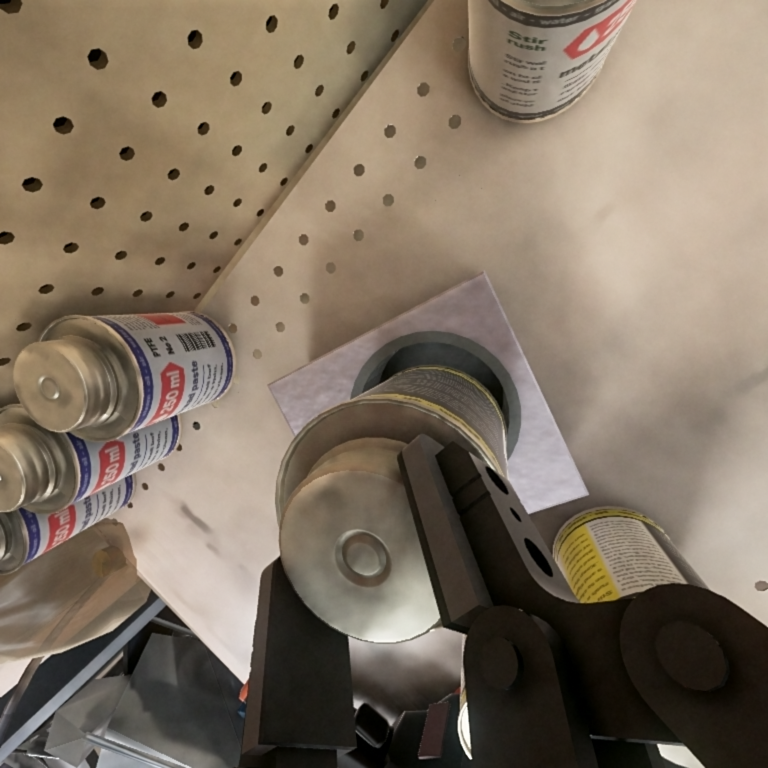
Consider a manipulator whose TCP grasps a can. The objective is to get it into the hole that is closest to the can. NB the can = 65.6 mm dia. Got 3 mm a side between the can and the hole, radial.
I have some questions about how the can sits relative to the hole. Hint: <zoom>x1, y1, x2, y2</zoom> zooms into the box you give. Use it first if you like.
<zoom>230, 250, 680, 700</zoom>
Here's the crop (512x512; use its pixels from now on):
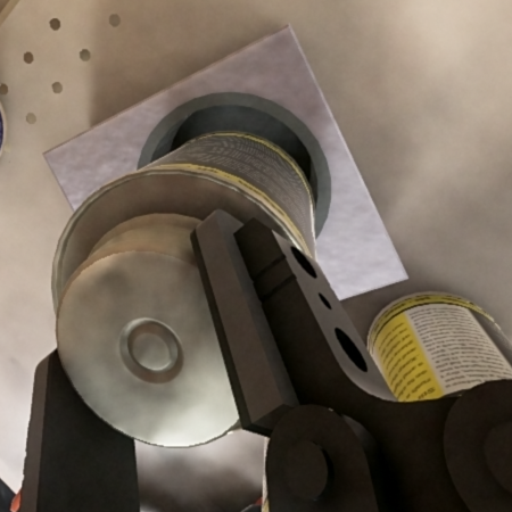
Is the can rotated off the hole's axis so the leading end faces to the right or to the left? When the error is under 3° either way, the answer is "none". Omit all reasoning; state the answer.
right
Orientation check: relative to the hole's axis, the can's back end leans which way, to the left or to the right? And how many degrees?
left, 4°
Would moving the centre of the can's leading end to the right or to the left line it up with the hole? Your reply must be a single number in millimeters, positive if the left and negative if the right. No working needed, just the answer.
+3.3
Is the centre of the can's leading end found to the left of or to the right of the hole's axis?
right
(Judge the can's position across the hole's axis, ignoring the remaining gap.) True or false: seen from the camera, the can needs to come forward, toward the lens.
True
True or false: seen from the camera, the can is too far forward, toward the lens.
False
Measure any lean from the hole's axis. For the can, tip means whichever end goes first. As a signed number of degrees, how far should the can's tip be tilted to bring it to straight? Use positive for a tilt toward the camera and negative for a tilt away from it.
+2°
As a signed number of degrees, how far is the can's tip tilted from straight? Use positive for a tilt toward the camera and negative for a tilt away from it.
-2°
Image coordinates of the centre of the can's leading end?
[230, 210]
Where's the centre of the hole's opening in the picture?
[228, 189]
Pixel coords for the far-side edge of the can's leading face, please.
[205, 280]
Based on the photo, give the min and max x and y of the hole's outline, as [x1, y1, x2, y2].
[147, 105, 317, 268]
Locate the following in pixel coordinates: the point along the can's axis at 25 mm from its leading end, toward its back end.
[218, 230]
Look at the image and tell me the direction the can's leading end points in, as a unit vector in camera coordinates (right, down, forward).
[0.28, -0.15, 0.95]
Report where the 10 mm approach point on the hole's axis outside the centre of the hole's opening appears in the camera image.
[226, 197]
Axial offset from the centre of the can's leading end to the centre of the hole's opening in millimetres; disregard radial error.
8.3 mm
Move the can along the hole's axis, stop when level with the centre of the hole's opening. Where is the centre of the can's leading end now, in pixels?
[232, 204]
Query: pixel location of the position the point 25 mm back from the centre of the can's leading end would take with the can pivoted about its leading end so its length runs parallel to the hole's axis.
[222, 234]
